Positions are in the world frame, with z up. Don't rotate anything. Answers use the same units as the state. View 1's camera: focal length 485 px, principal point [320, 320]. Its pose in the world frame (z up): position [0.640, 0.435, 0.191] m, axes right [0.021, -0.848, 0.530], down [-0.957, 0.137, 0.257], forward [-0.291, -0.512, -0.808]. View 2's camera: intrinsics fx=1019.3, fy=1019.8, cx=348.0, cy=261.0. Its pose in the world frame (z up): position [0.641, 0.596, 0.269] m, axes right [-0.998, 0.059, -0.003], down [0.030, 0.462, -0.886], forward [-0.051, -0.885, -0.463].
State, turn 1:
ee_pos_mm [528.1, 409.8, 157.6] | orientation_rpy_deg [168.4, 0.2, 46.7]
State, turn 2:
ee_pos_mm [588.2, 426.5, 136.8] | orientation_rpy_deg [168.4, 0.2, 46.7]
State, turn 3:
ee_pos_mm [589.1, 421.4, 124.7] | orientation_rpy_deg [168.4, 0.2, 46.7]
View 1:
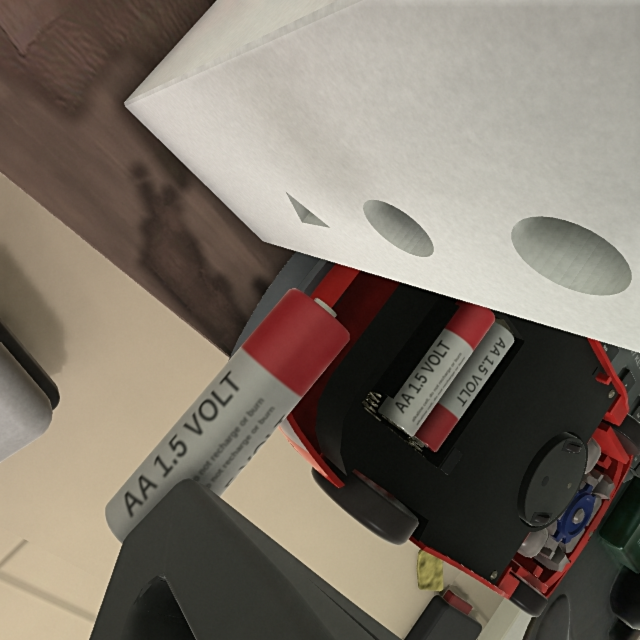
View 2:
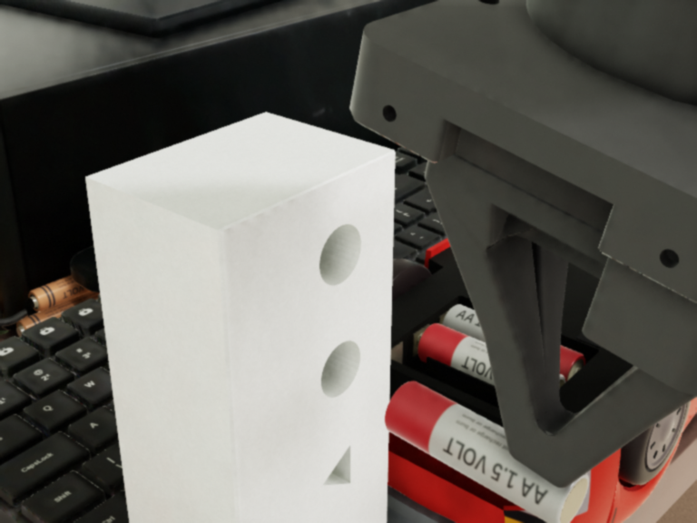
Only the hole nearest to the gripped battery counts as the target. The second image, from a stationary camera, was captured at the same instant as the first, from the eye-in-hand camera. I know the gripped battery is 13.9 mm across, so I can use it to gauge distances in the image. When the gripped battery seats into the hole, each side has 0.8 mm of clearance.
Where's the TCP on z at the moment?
124.7
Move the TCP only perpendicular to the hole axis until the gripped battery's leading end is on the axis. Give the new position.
[587.9, 420.2, 125.5]
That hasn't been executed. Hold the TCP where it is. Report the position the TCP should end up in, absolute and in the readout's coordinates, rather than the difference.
[589.1, 421.4, 124.7]
